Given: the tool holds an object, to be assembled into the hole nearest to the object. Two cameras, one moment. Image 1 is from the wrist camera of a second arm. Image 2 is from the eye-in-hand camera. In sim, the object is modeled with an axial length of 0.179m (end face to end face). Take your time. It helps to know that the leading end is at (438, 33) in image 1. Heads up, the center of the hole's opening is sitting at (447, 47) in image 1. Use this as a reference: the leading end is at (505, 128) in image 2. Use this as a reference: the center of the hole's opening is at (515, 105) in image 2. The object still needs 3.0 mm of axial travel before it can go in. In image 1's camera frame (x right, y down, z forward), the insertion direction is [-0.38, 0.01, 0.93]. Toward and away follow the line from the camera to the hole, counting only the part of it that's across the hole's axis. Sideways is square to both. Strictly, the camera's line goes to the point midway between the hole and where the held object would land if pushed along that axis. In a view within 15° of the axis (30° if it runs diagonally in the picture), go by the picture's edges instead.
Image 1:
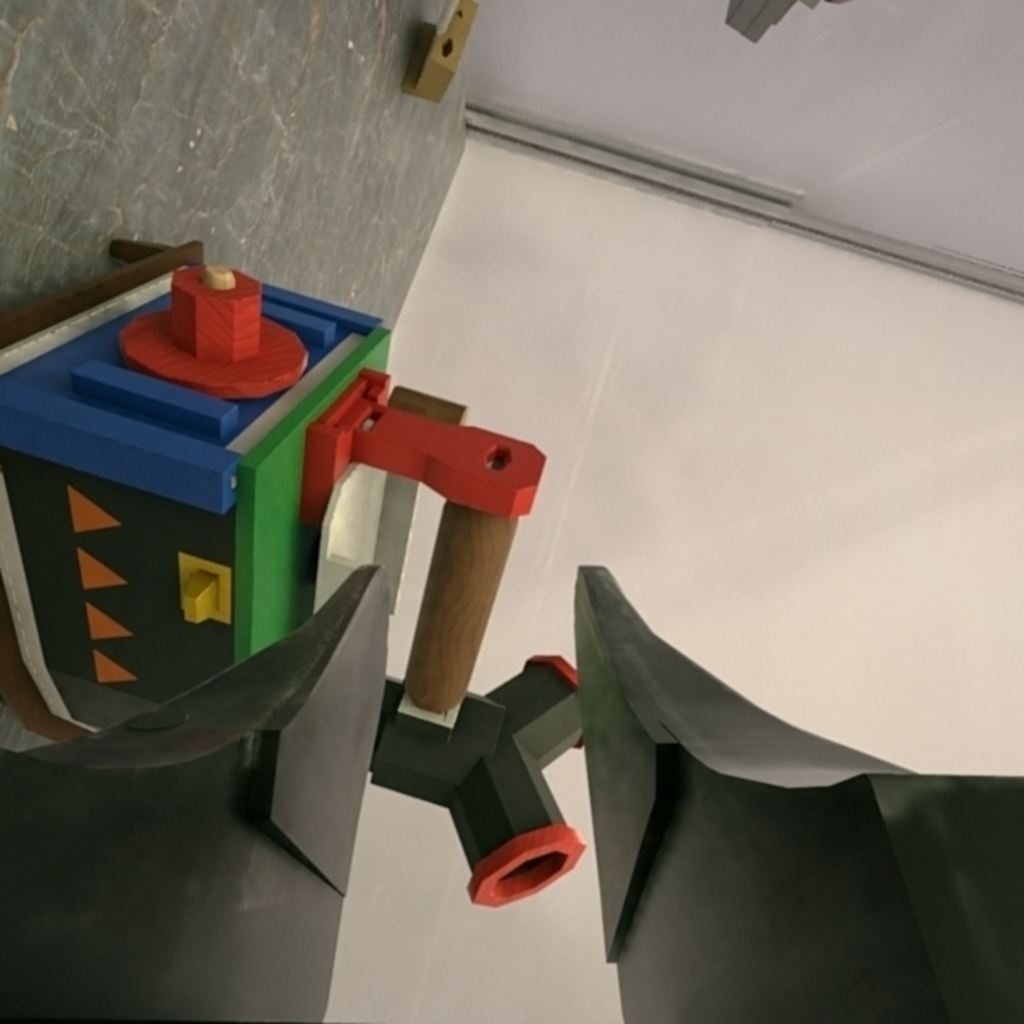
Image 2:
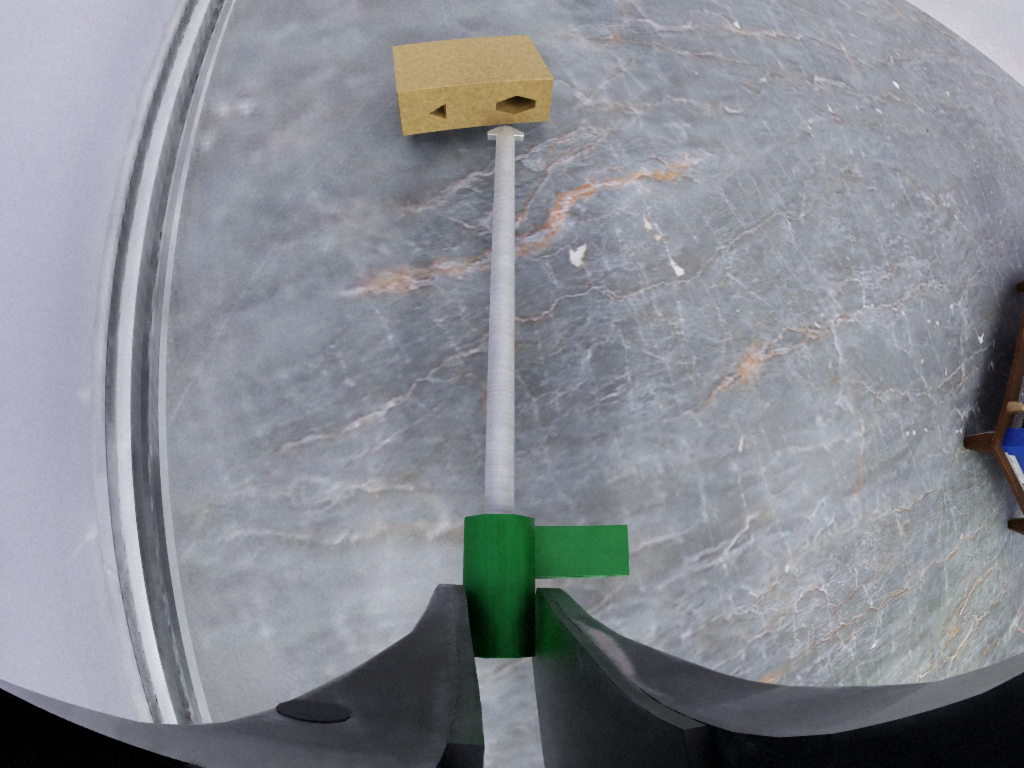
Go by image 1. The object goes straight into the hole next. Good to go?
Not yet. Tilt the object's back end 12 degrees toward the camera, pivoting on its leading end. Move the object 9.5 mm right and 3.5 mm toward the camera. Then slide it straight in.
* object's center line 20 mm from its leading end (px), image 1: (448, 10)
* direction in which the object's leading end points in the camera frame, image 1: [-0.44, 0.21, 0.87]
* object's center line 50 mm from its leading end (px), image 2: (503, 214)
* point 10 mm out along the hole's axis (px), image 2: (521, 118)
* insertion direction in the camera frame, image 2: [-0.21, -0.88, 0.41]
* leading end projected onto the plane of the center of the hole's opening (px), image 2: (504, 124)
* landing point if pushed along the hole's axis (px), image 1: (437, 35)
